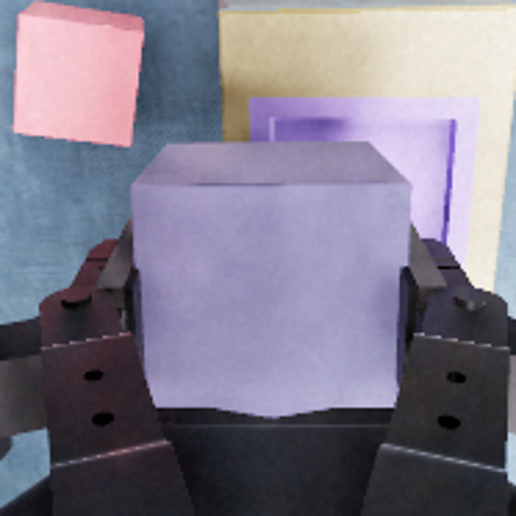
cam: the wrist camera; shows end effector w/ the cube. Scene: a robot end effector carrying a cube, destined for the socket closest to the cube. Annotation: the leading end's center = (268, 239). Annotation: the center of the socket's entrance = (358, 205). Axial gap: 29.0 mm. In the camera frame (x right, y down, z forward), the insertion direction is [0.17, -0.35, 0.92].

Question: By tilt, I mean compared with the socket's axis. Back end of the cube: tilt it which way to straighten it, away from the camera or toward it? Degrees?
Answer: Away from the camera, 7°

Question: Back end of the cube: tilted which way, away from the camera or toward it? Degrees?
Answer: Toward the camera, 7°

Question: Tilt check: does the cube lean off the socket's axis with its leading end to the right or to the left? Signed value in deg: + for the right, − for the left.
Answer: -7

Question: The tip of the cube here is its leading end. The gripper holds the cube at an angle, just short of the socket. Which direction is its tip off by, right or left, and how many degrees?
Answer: Left, 7 degrees

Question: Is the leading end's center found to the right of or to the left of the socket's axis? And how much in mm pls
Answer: Left, 22.2 mm

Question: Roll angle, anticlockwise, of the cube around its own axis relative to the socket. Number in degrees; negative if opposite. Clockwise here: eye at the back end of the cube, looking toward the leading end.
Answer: 0

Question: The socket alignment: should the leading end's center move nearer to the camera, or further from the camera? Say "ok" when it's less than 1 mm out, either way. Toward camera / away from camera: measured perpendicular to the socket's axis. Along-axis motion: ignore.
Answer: Nearer

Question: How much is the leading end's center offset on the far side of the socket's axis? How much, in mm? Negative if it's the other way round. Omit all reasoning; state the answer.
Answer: 3.1

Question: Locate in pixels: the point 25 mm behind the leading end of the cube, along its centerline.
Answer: (269, 271)

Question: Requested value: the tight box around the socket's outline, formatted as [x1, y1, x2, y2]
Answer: [269, 117, 457, 289]

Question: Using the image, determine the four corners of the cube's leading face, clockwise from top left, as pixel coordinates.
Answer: (165, 143), (370, 140), (364, 331), (173, 331)

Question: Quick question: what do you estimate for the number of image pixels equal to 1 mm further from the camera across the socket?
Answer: 3.3

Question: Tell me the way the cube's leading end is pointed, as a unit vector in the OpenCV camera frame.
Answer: [0.04, -0.26, 0.97]

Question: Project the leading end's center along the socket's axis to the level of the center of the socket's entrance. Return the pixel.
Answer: (280, 203)

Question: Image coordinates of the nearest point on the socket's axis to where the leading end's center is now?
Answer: (357, 243)
